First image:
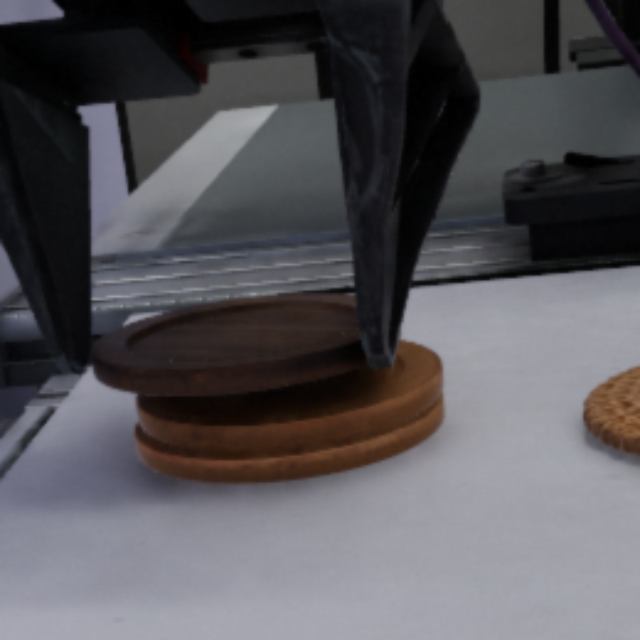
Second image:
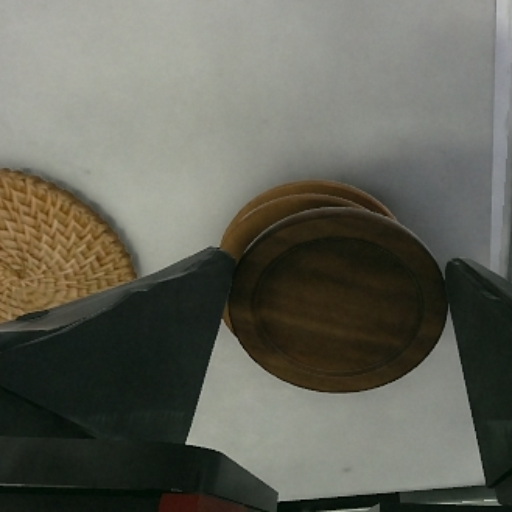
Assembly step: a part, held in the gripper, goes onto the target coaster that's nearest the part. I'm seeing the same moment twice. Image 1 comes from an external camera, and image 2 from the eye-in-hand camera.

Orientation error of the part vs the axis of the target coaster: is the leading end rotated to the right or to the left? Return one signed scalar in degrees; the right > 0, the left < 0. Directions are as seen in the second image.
0
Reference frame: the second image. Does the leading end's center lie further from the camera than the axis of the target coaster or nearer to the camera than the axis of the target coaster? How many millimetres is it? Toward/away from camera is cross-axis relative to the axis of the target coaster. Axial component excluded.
Nearer, 1.8 mm
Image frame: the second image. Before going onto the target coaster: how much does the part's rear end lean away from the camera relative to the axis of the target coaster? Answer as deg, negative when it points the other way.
1
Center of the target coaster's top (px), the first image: (287, 377)
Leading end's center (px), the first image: (247, 354)
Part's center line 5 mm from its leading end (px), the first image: (244, 337)
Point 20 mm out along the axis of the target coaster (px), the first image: (279, 310)
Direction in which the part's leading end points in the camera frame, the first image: [0.12, 0.92, 0.37]
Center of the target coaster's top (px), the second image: (314, 295)
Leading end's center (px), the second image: (338, 304)
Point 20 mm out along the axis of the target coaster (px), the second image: (310, 322)
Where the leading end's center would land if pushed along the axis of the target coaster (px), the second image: (339, 293)
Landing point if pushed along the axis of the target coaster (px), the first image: (250, 379)
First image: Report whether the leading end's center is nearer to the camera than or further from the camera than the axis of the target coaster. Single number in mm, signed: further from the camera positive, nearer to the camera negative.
2.6
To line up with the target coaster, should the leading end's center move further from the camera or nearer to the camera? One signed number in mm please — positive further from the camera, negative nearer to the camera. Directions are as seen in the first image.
-2.6
